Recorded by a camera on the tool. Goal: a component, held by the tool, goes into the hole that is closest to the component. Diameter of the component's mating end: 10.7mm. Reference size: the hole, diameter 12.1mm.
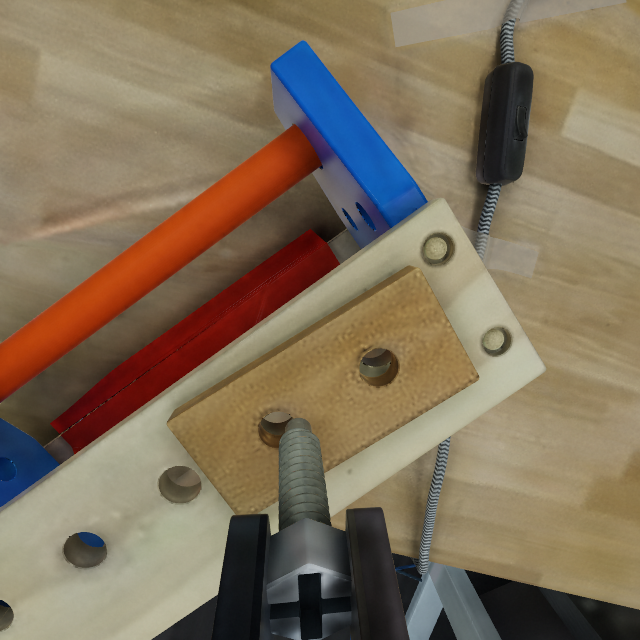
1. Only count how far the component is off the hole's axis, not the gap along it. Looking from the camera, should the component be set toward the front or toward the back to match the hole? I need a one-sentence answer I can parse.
It should be set toward the back.
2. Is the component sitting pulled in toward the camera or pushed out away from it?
Pulled in toward the camera, 5.8 mm.
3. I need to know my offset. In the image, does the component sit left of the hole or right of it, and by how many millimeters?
Right of it, 5.9 mm
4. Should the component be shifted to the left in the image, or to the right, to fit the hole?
It should be shifted to the left.
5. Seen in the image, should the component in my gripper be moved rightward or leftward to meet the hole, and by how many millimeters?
Leftward, 5.9 mm
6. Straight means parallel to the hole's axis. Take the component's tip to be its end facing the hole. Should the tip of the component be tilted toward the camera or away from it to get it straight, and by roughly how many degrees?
Away from the camera, 9.5°
